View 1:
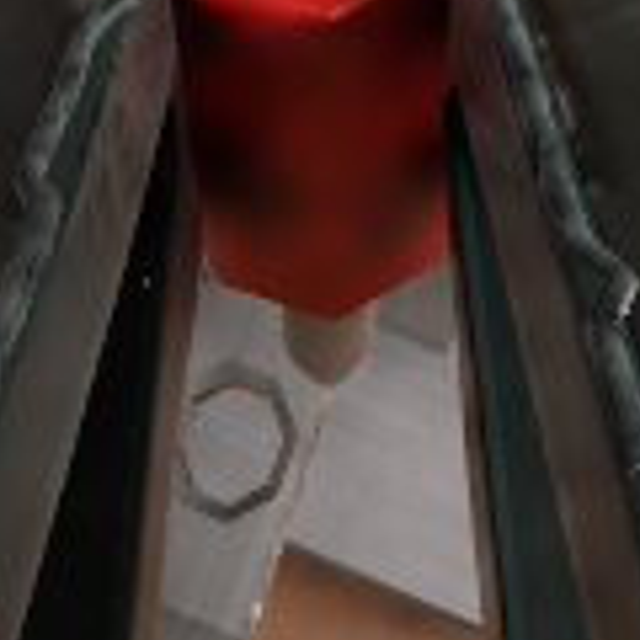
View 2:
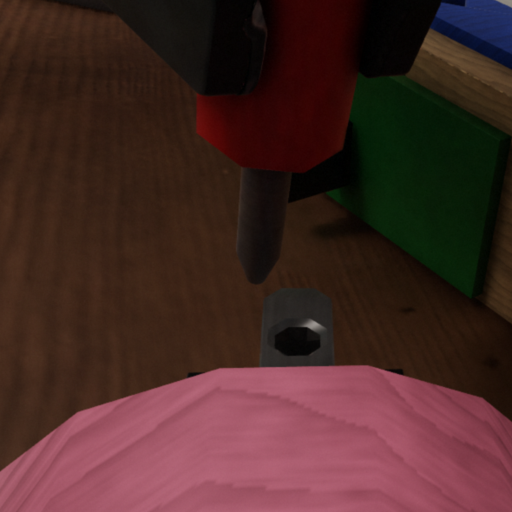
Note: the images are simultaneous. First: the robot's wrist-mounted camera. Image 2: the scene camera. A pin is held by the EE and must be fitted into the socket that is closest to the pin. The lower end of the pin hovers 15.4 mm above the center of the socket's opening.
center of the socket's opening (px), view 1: (227, 438)
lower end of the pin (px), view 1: (329, 367)
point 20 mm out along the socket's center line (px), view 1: (209, 422)
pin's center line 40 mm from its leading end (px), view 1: (321, 48)
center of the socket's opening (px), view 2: (297, 336)
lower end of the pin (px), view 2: (255, 278)
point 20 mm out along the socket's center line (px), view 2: (297, 230)
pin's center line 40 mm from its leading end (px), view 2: (281, 28)
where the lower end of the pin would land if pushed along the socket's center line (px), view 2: (259, 360)
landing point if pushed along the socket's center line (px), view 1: (331, 385)

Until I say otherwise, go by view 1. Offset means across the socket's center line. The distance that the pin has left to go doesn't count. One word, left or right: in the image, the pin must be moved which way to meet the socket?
left

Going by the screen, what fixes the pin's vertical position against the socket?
Bring it lower

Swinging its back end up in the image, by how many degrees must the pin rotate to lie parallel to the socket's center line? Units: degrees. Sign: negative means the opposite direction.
-16

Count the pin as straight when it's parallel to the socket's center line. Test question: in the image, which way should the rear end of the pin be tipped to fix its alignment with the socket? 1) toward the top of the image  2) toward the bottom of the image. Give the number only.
2
